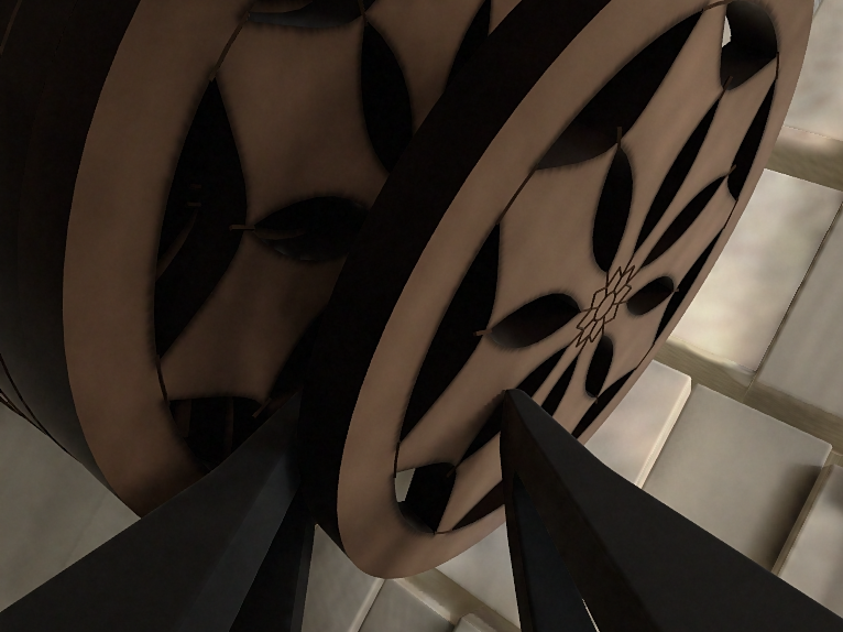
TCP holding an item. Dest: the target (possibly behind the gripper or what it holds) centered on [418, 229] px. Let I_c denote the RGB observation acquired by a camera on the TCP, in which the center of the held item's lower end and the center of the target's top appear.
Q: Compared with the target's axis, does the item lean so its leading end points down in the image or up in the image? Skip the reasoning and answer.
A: up
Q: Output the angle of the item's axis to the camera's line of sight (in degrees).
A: 69°
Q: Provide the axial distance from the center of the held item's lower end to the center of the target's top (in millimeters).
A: 23.8 mm
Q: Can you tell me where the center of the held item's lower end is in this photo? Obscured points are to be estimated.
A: (565, 282)
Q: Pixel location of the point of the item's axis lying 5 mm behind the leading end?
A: (585, 294)
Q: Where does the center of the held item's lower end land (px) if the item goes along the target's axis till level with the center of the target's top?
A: (470, 241)
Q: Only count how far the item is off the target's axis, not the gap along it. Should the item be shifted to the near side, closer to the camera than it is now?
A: Yes
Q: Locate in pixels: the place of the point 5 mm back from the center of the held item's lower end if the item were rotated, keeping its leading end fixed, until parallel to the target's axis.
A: (587, 291)
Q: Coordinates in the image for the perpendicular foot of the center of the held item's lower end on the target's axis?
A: (526, 276)
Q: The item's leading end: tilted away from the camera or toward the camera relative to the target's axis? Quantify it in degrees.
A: away, 5°
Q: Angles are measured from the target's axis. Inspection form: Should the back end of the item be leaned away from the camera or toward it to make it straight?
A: The back end should be leaned 5° away from the camera.
